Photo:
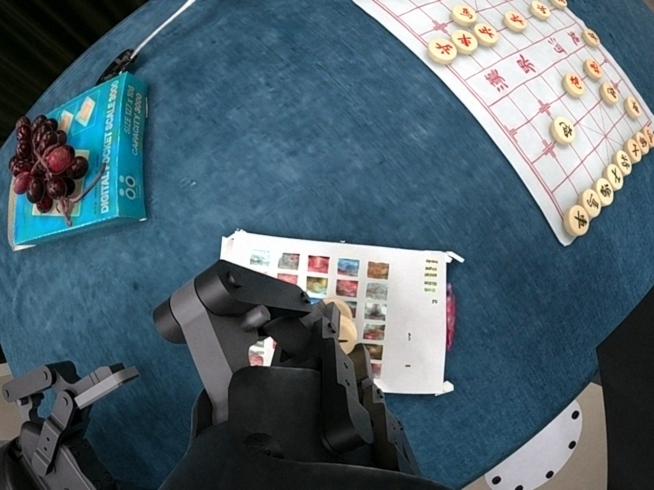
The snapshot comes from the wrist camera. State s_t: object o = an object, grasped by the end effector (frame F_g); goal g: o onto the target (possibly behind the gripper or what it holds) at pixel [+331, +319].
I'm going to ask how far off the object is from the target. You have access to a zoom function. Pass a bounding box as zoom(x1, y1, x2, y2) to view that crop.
zoom(290, 290, 390, 390)
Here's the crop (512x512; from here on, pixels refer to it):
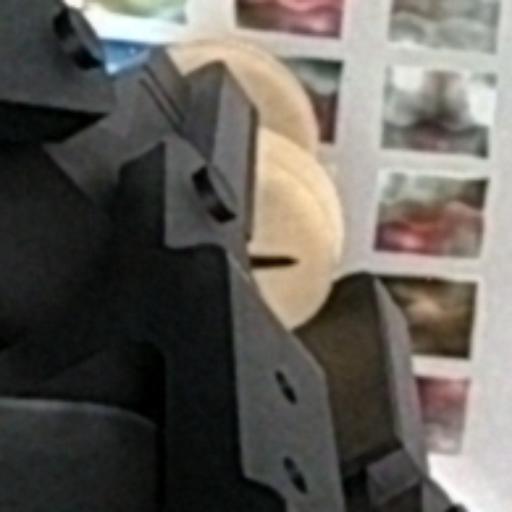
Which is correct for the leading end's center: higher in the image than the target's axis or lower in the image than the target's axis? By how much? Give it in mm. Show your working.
Leading end at [232, 214], target at [210, 151]
Gap along the axis ≈ 6.6 mm
Pushed straight on, it lands at [233, 204]
Its miss has a component of 53.1 px down in the image
Scale that way ≈ 8.32 px/mm
Offset = 53.1 / 8.32 = 6.4 mm
Answer: 6.4 mm lower
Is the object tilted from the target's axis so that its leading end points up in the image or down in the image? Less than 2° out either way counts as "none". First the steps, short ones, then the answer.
Leading end at [232, 214]
10 mm back along its center line: [215, 259]
If it were straight, that would be at [230, 232]
The difference has a component of 28.6 px down in the image
At about 8.97 px/mm, that's 28.6 / 8.97 = 3.2 mm
Its back end leans asin(3.2 / 10) = 19° that way, so its leading end points up in the image
Answer: Up
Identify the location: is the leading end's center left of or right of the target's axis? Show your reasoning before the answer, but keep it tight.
Leading end at [232, 214], target at [210, 151]
Gap along the axis ≈ 6.6 mm
Pushed straight on, it lands at [233, 204]
Its miss has a component of 23.6 px right
Scale that way ≈ 8.57 px/mm
Offset = 23.6 / 8.57 = 2.8 mm
Answer: Right
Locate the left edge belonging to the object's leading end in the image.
[123, 204]
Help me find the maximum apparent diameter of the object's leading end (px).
224
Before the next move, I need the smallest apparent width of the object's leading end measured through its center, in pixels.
188
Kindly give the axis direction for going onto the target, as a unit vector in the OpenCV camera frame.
[0.05, 0.09, 0.99]
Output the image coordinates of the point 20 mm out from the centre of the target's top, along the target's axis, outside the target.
[203, 179]
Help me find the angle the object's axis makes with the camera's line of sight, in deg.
31
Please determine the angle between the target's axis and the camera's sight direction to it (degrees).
9
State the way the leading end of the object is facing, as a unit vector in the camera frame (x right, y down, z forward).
[0.21, -0.24, 0.95]
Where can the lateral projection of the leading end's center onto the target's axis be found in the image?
[208, 159]
